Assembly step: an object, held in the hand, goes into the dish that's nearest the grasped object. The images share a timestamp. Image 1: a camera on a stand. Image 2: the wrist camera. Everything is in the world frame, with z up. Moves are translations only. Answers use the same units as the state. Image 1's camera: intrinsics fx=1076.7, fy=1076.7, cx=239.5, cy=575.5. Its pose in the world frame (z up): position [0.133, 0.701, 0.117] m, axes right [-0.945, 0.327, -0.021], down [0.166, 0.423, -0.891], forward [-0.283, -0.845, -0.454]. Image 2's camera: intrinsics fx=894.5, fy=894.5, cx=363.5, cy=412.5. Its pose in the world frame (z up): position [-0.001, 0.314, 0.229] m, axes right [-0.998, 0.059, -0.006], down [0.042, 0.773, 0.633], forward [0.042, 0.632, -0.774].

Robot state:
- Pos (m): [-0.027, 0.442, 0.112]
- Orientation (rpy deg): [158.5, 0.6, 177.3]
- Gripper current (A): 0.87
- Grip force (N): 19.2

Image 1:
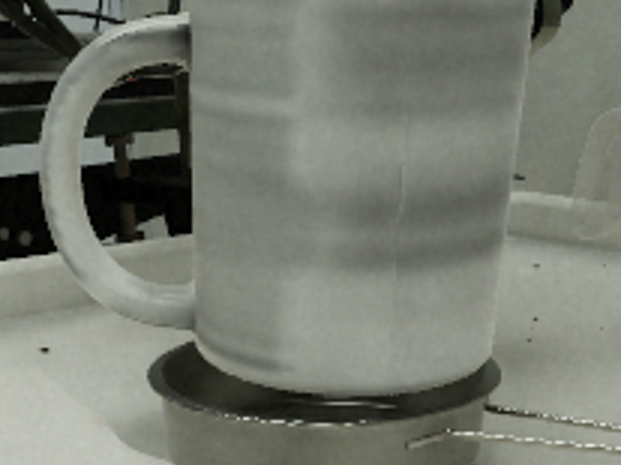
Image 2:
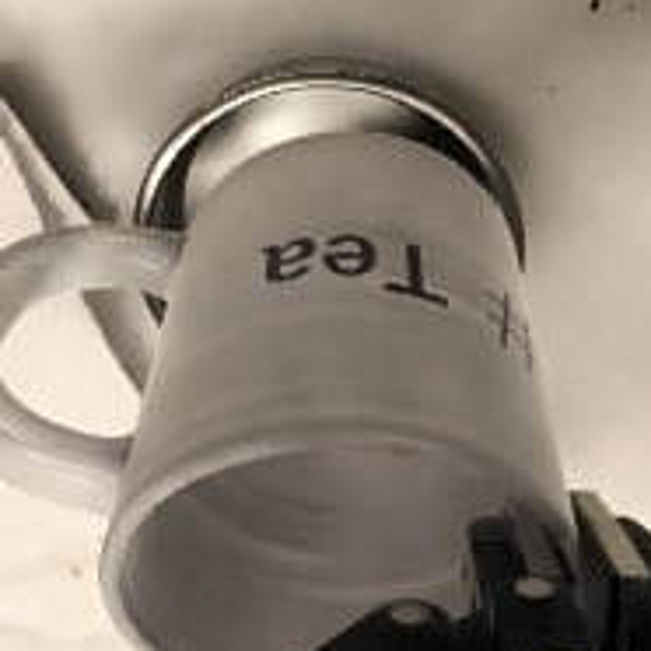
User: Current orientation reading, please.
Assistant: [158.5, 0.6, 177.3]
